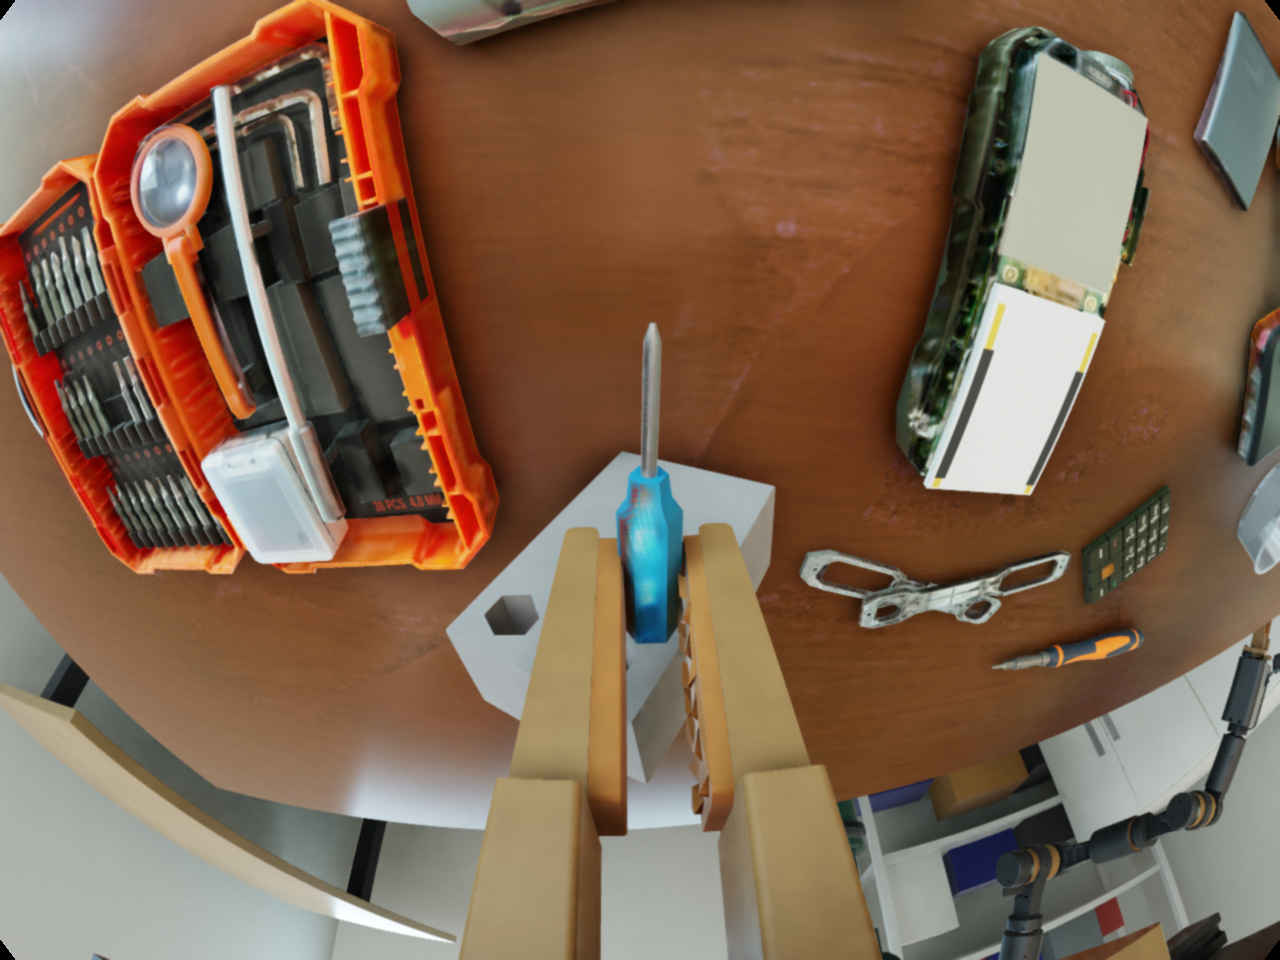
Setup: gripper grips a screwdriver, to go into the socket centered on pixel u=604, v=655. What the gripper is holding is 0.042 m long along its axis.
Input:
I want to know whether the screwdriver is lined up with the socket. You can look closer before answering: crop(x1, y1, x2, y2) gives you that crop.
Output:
crop(350, 370, 810, 830)
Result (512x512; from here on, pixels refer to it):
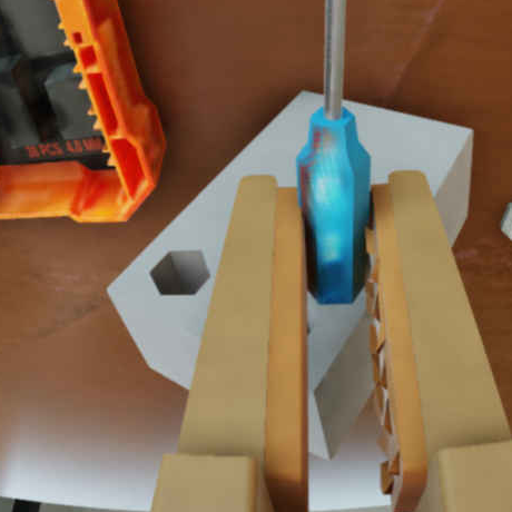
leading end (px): (335, 288)
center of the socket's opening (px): (282, 317)
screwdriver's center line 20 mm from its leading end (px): (333, 156)
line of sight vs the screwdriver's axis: 43°
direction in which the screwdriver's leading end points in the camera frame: [0.02, 0.85, 0.52]
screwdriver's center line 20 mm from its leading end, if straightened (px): (318, 164)
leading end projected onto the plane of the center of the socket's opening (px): (345, 364)
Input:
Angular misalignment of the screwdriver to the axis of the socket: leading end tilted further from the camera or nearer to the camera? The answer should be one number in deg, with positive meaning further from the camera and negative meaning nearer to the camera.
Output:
-3
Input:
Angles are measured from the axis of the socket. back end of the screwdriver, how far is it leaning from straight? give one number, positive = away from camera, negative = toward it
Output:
+3°
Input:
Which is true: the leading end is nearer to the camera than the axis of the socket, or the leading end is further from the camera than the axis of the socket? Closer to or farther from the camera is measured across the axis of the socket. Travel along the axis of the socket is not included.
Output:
nearer
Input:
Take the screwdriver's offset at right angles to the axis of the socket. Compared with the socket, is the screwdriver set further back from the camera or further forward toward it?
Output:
Further forward
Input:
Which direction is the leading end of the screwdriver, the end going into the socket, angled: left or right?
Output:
left
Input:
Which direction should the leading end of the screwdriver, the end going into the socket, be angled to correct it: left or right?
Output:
right
